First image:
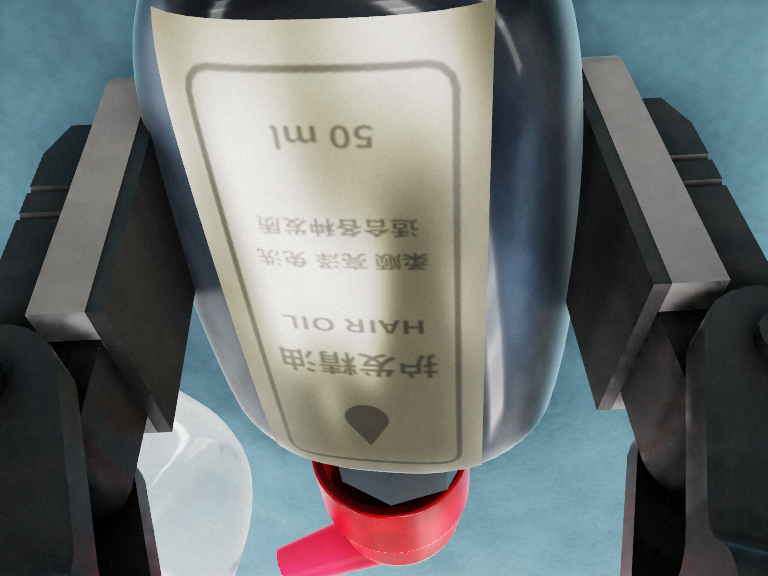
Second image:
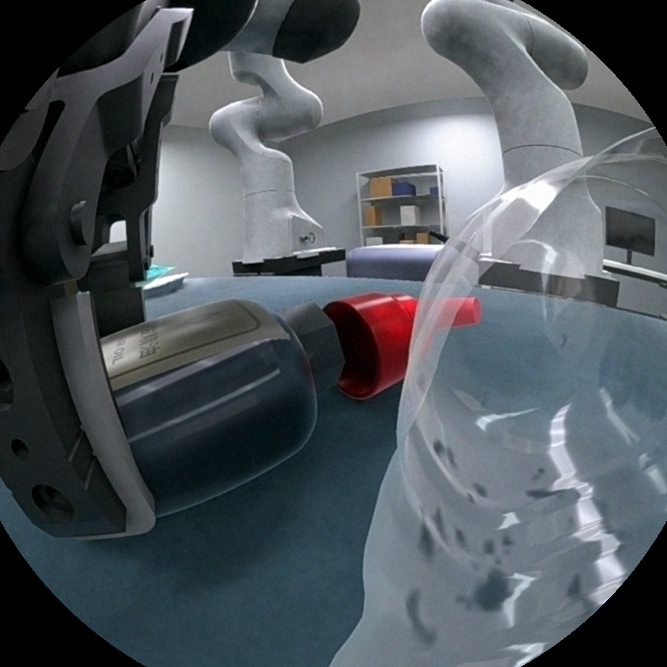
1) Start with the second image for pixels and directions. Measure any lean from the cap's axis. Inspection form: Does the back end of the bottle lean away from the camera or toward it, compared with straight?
The back end leans 1.6° away from the camera.
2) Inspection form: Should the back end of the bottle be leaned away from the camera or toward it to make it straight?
The back end should be leaned 1.6° toward the camera.
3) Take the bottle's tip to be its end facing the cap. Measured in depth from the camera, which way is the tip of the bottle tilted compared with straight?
Toward the camera
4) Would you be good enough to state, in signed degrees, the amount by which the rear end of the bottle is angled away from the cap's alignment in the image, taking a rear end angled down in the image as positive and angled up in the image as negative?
+2.6°
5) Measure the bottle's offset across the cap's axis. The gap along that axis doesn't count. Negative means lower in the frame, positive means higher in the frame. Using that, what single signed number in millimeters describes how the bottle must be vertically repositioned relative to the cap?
-5.1 mm
